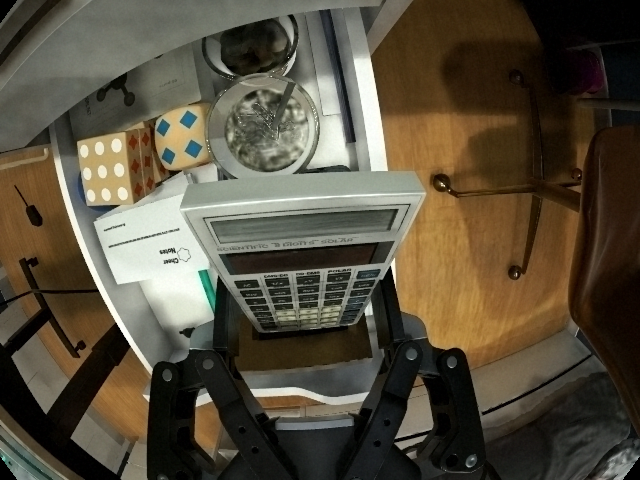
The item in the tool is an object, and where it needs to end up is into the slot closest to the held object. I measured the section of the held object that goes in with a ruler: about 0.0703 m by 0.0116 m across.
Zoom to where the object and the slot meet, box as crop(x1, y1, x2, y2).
crop(80, 80, 420, 420)
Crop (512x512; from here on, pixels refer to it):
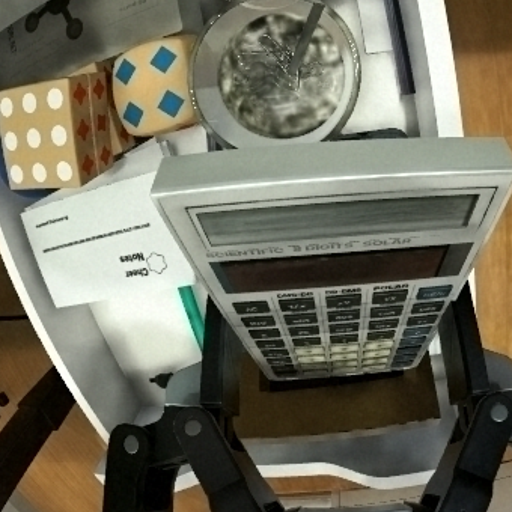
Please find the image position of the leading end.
x=342, y=365
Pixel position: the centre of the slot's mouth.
x=329, y=371
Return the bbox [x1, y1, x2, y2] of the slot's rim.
[259, 346, 405, 393]
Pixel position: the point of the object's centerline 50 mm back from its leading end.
x=340, y=328
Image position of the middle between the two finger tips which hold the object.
x=339, y=278
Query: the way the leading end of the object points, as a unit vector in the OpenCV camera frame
[-0.03, 0.55, 0.83]
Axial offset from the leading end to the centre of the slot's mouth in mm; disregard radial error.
9.5 mm
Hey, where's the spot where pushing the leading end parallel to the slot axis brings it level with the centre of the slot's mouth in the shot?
x=345, y=370
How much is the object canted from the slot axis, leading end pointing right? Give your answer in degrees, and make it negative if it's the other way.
-9
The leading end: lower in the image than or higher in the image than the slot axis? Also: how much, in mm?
Higher, 0.4 mm
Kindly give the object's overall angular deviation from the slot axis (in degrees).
9°
